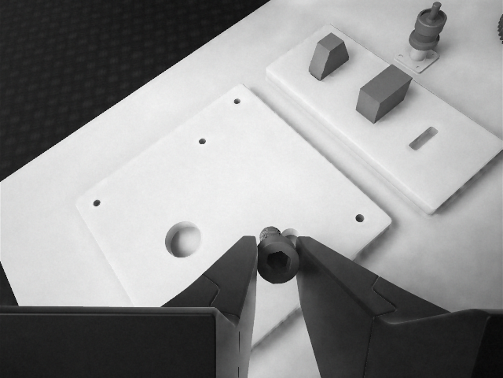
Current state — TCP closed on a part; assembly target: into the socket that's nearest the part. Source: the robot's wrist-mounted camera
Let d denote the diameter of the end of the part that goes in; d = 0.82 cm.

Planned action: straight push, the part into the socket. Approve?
Not yet. Tilt the part's rear end 3° left and 34° away from the camera, pivoting on its leading end. Shift the part 8 mm right and 6 mm away from the camera. Then push it straight in.
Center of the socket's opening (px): (290, 238)
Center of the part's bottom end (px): (270, 236)
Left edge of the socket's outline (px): (280, 239)
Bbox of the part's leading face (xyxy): [259, 225, 281, 247]
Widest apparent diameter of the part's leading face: 22 px
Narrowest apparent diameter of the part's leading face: 21 px
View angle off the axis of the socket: 17°
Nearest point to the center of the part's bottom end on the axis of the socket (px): (288, 218)
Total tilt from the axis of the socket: 34°
